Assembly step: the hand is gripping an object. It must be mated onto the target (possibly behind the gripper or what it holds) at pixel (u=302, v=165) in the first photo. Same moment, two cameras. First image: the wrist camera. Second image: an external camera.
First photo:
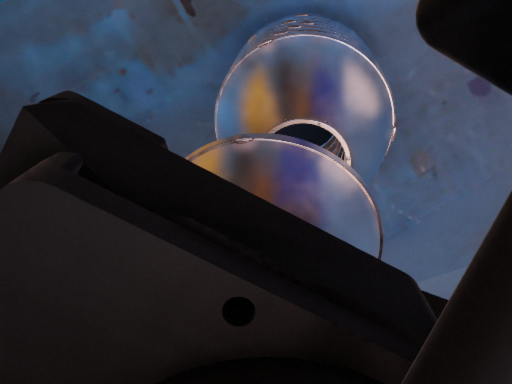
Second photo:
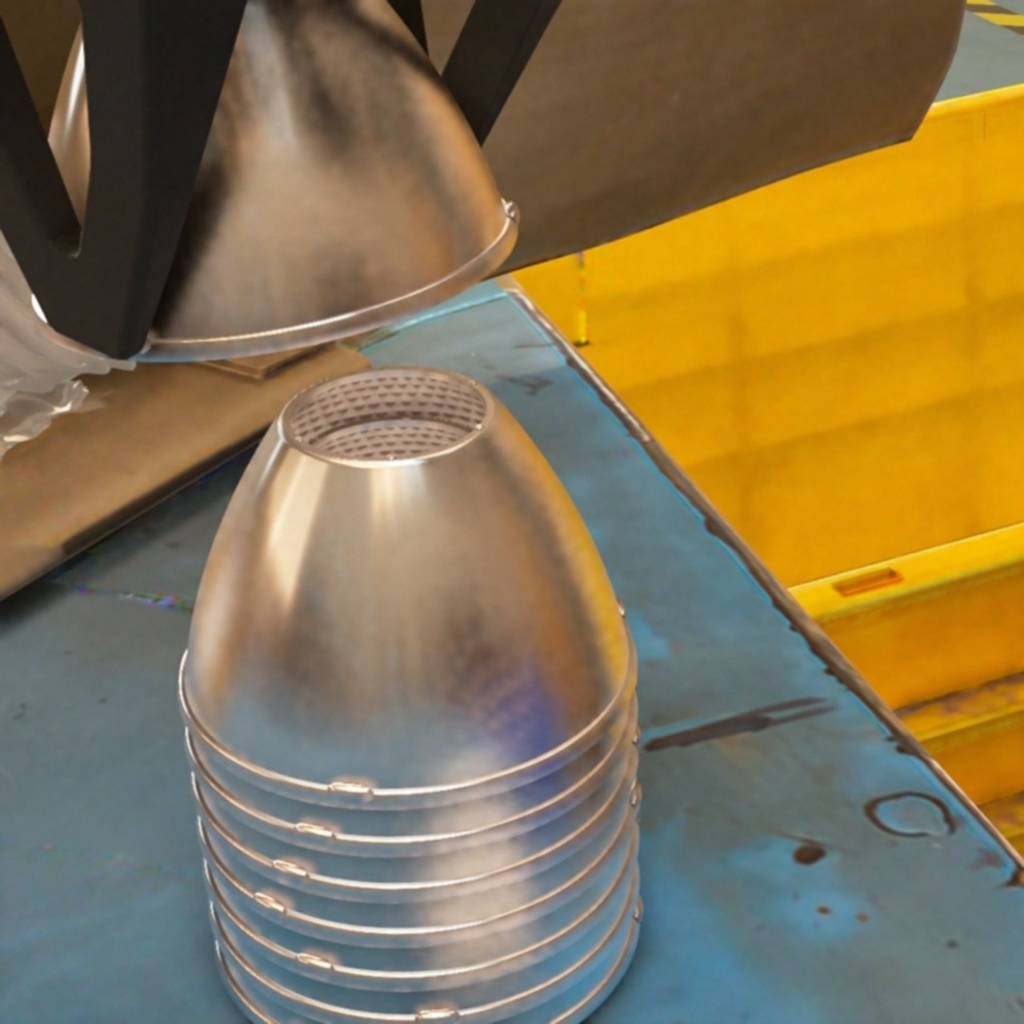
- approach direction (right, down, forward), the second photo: [0.04, 0.87, 0.49]
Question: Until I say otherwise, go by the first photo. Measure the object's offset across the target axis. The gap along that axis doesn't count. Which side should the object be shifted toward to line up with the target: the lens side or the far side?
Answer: the lens side
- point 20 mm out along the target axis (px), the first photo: [301, 190]
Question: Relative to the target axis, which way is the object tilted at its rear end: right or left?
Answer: left
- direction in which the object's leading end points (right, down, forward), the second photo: [0.14, 0.89, 0.44]
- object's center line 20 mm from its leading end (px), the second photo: [250, 133]
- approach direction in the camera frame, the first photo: [0.08, -0.42, 0.91]
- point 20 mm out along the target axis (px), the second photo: [378, 283]
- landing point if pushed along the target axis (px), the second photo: [288, 379]
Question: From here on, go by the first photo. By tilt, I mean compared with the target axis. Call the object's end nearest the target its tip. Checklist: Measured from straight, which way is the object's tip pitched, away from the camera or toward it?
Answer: The tip is pitched 6° toward the camera.
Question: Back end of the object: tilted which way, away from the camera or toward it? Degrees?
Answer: Away from the camera, 6°
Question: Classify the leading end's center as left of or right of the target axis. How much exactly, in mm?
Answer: 9.4 mm left
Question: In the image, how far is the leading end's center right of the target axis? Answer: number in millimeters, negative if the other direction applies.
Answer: -9.4
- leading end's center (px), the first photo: [266, 237]
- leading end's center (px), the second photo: [276, 266]
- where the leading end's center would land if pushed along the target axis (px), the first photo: [270, 211]
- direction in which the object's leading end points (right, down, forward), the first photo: [0.12, -0.51, 0.85]
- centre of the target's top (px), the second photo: [388, 411]
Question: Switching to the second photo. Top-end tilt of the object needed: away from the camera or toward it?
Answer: The top end needs tilting 4° toward the camera.
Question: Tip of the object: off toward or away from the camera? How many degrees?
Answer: Toward, 4°
